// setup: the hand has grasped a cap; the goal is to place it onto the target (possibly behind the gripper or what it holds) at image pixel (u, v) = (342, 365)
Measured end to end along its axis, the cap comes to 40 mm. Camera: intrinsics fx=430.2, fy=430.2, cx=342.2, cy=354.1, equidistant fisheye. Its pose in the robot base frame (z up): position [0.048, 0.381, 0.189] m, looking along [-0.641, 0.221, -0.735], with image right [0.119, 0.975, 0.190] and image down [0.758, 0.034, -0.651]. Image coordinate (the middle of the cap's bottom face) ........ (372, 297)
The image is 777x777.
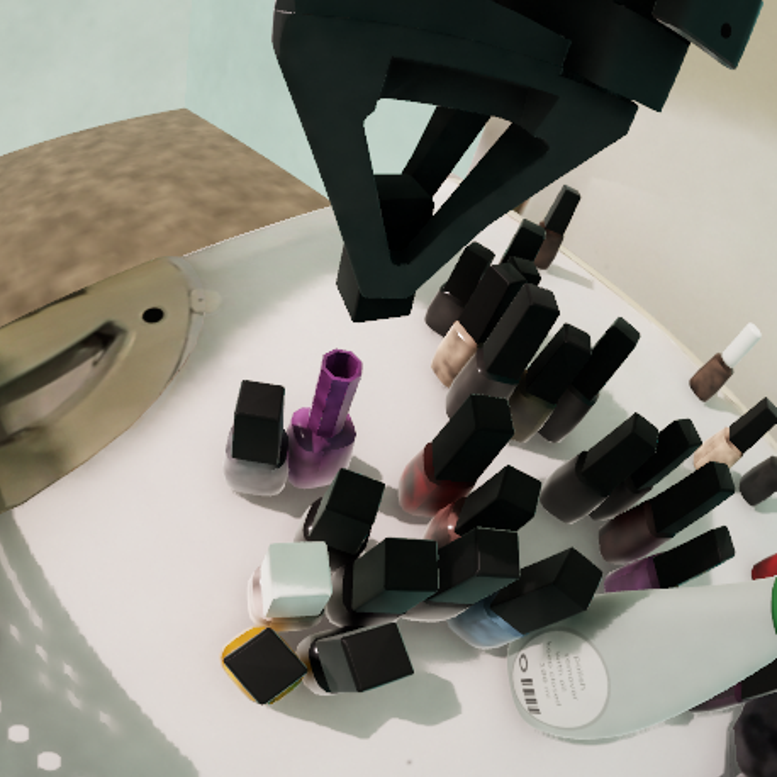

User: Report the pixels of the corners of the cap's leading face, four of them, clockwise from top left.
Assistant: (334, 281), (389, 275), (412, 315), (353, 323)
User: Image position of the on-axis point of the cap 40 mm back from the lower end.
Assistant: (396, 186)
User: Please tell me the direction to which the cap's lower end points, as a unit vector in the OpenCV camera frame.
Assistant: [-0.11, 0.64, 0.76]
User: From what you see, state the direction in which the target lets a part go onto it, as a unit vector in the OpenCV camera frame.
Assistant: [-0.19, 0.65, 0.73]
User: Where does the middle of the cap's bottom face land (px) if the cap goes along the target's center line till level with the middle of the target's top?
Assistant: (356, 349)
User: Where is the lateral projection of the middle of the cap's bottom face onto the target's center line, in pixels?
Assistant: (358, 313)
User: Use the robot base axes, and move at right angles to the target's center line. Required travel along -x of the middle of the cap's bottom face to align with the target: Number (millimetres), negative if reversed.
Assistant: -7.5
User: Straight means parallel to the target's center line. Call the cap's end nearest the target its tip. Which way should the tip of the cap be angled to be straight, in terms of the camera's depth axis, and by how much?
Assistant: Toward the camera, 2°
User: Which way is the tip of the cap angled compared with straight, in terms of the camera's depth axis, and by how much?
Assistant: Away from the camera, 2°
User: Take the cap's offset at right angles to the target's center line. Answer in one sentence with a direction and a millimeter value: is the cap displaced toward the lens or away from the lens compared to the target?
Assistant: It is displaced 9.0 mm away from the lens.
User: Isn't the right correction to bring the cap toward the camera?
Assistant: Yes
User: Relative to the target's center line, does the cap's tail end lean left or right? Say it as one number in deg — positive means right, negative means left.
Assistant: -4
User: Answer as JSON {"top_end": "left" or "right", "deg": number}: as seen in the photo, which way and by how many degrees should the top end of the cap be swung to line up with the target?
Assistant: {"top_end": "right", "deg": 4}
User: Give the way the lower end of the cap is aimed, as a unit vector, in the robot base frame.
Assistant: [-0.01, 0.08, -1.00]
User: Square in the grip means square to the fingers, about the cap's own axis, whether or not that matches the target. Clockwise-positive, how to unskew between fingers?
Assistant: +10°
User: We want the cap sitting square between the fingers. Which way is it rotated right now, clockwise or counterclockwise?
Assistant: Right now it's rotated counterclockwise, by 10°.
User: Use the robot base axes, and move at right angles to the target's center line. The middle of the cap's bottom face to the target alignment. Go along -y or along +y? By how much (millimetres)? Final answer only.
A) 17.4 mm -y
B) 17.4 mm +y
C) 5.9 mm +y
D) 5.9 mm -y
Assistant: D
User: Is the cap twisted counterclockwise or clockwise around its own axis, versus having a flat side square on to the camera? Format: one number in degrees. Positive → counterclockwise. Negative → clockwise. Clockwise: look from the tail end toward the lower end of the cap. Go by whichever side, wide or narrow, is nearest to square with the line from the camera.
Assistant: 28
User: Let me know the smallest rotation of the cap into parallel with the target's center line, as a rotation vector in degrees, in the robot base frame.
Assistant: [-5, -1, 0]
